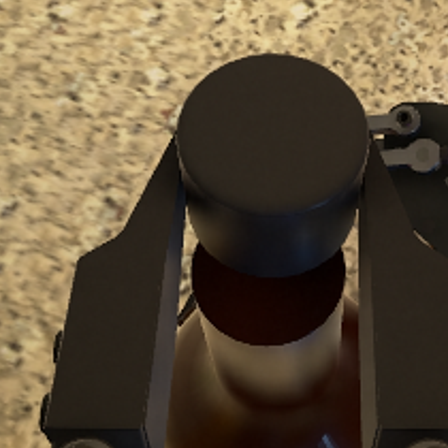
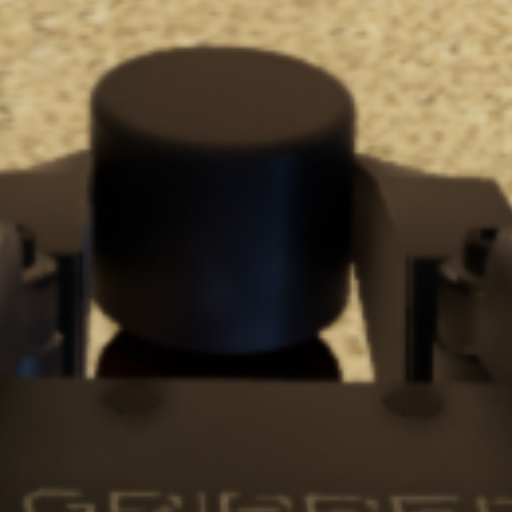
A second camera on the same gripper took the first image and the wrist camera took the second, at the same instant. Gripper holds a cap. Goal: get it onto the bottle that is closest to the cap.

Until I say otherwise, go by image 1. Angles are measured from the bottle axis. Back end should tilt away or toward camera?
toward
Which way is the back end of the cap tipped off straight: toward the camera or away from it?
The back end is tipped away from the camera.
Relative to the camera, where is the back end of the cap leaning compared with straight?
Away from the camera
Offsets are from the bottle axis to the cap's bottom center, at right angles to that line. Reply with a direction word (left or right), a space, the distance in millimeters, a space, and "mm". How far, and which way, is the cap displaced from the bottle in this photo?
right 1.8 mm
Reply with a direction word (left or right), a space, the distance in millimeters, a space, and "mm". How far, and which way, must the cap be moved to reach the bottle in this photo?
left 1.8 mm
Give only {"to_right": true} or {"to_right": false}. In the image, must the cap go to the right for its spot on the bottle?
{"to_right": false}
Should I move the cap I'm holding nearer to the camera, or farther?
I should move it nearer.
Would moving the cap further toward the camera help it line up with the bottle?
Yes
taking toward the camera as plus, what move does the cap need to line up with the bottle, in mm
+12.0 mm
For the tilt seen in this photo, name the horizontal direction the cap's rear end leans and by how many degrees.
Right, 2°
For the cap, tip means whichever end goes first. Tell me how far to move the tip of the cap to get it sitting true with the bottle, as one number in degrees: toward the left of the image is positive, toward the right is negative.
-2°
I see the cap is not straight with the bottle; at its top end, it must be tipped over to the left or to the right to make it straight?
It must be tipped to the left.
